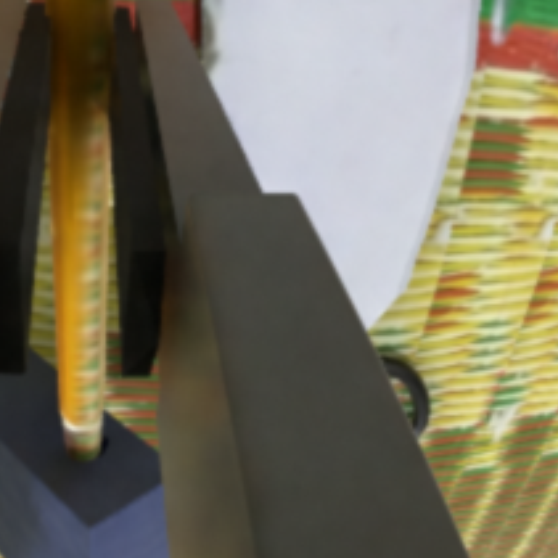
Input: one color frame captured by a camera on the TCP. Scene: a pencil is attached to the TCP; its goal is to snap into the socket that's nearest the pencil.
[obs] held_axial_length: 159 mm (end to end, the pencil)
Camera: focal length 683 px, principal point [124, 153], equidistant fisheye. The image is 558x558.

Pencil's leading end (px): [82, 449]
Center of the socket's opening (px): [86, 443]
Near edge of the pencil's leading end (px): [83, 464]
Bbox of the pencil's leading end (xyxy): [65, 435, 100, 464]
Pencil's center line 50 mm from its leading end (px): [80, 263]
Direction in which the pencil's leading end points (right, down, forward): [-0.04, 0.83, 0.55]
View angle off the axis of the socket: 44°
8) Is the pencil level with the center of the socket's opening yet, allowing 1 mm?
Yes
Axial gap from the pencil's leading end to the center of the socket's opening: 0.6 mm
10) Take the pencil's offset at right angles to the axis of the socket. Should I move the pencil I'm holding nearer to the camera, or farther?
I should move it farther.
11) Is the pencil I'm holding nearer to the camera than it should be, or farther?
It's nearer than it should be.
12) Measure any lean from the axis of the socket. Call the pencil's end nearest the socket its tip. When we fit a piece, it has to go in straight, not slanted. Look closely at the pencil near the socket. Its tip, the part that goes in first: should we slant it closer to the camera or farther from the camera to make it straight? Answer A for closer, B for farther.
A
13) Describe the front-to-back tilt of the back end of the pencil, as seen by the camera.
Leaning toward the camera
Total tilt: 12°
